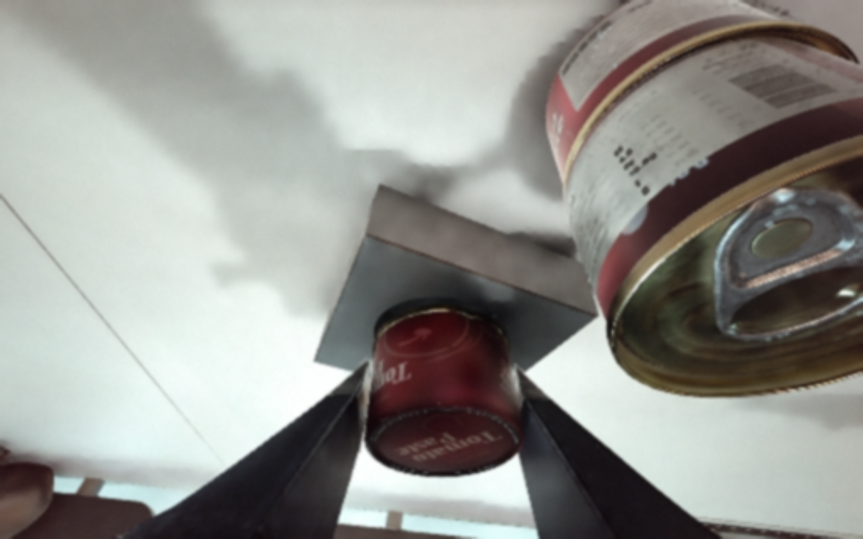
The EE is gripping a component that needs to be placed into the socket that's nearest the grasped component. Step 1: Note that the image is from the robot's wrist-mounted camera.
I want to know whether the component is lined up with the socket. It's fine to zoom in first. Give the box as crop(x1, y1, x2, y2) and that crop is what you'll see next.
crop(330, 250, 600, 520)
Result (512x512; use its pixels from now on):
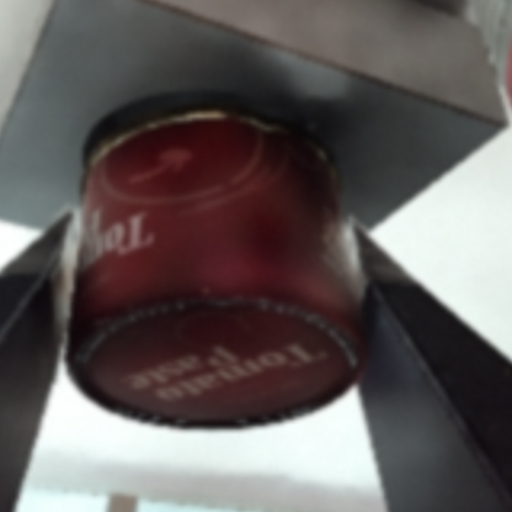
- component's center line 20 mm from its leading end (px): [213, 274]
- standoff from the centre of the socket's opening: 4.6 mm
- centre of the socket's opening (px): [208, 171]
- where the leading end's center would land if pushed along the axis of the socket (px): [211, 171]
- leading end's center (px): [210, 189]

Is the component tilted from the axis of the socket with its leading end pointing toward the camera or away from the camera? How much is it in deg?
away, 6°

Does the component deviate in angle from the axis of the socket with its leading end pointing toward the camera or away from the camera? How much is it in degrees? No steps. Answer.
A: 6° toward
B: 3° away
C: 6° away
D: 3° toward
C
